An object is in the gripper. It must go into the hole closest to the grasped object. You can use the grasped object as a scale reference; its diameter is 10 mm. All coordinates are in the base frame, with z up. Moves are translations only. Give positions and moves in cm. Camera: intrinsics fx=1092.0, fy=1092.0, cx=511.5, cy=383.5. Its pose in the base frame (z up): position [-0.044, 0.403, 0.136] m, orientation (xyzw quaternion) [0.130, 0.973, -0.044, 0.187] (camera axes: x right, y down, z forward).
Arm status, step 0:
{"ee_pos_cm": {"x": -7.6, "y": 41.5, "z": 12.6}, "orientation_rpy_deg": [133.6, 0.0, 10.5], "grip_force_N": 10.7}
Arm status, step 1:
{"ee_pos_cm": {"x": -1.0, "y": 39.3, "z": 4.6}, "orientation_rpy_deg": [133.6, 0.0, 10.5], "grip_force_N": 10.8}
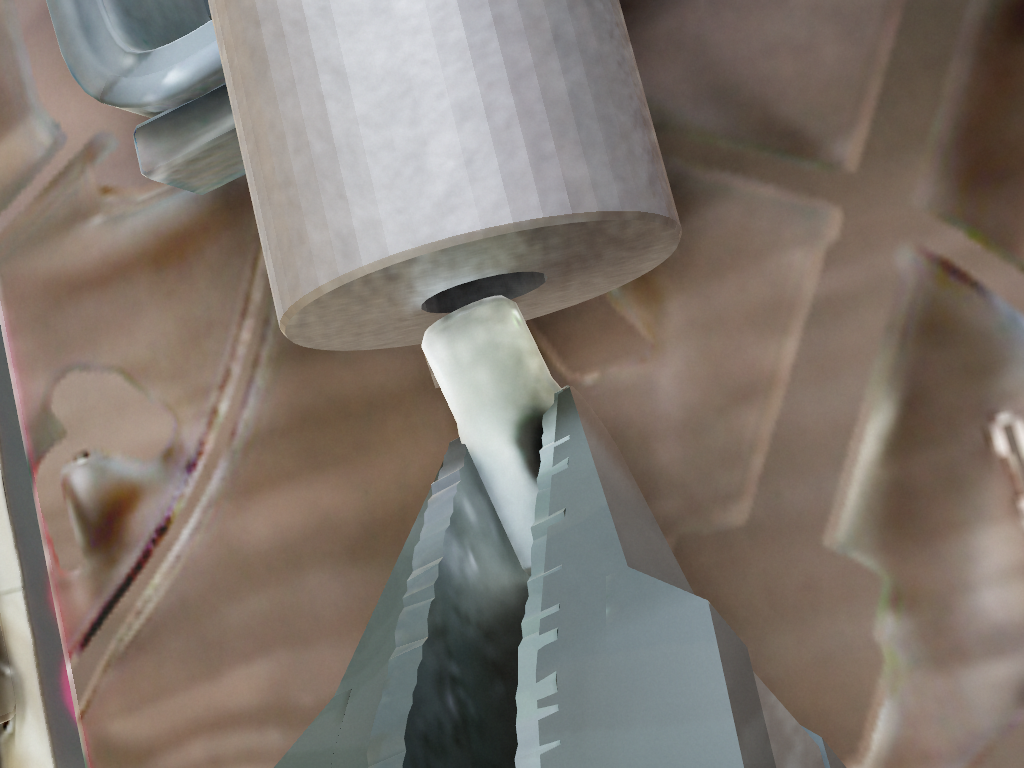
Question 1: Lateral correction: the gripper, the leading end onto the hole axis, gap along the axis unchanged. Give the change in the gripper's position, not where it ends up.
{"x": -0.1, "y": 0.0, "z": -0.3}
